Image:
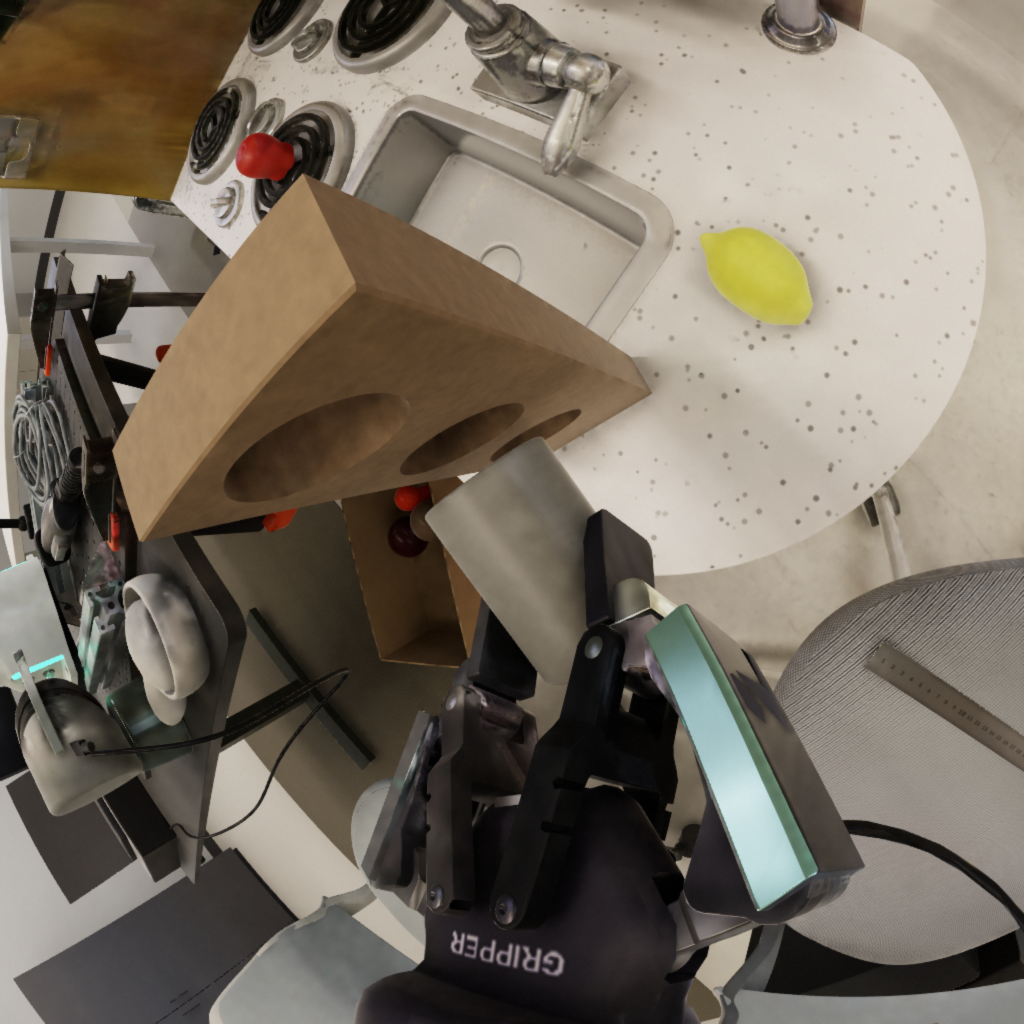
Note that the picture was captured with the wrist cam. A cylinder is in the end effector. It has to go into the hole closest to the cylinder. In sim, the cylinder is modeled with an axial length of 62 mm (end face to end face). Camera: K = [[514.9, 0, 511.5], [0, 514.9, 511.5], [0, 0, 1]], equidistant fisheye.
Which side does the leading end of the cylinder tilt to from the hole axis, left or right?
Left

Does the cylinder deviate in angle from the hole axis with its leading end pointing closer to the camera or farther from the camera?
Closer

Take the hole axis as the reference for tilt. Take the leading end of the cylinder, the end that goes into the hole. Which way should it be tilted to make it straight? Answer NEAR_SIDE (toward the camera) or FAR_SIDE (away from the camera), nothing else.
FAR_SIDE

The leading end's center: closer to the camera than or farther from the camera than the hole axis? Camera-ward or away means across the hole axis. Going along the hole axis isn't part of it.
Closer

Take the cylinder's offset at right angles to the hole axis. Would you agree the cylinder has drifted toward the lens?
Yes

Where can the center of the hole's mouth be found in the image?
[462, 440]

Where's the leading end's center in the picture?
[481, 475]

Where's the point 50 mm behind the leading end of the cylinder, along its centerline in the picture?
[578, 610]

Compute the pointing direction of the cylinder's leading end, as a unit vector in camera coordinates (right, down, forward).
[-0.58, -0.81, -0.01]

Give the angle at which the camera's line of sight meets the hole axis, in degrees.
77 degrees

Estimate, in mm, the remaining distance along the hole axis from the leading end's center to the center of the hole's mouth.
14 mm

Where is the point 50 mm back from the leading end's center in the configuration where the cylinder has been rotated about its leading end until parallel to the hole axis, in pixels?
[560, 624]
